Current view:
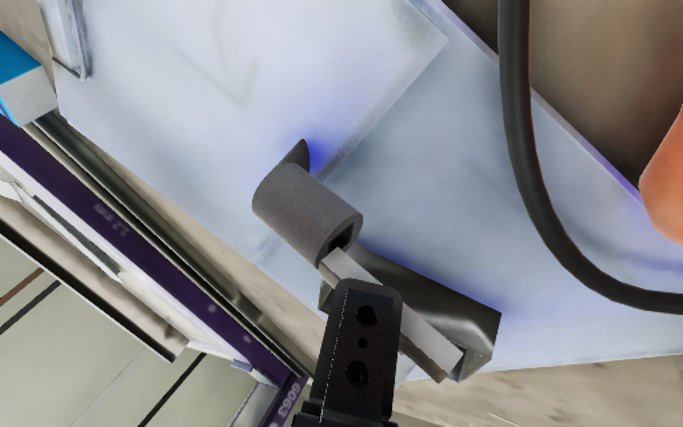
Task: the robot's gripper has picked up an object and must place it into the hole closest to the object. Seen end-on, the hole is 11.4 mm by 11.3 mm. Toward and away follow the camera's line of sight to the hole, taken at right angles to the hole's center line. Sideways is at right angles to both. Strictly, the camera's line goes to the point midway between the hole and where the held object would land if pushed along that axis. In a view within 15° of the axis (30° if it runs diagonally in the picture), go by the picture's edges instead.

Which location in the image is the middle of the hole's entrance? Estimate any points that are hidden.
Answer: (340, 242)
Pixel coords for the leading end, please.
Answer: (328, 261)
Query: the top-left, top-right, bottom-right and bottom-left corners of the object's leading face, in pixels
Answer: (318, 262), (338, 245), (337, 259), (318, 276)
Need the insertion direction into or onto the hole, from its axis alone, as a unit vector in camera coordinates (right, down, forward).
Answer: [-0.73, -0.57, 0.37]
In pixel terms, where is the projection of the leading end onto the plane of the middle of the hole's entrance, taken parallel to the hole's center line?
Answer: (324, 257)
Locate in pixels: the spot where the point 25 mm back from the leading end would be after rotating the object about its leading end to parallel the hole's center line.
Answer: (380, 305)
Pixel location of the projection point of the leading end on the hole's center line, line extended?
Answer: (344, 245)
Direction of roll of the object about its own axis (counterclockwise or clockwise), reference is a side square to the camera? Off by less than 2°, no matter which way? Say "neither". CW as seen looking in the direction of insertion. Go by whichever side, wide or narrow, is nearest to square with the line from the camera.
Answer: Clockwise
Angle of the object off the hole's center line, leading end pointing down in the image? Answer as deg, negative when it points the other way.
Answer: -1
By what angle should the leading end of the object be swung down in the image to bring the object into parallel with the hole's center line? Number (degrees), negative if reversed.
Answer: +1
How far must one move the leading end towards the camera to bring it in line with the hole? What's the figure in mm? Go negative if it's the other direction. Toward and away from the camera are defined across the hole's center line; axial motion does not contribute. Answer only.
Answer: -2.6
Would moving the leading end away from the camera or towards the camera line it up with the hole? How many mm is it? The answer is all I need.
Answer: 2.6 mm away
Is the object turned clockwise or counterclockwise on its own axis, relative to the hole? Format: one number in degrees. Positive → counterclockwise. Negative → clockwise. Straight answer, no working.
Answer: 0
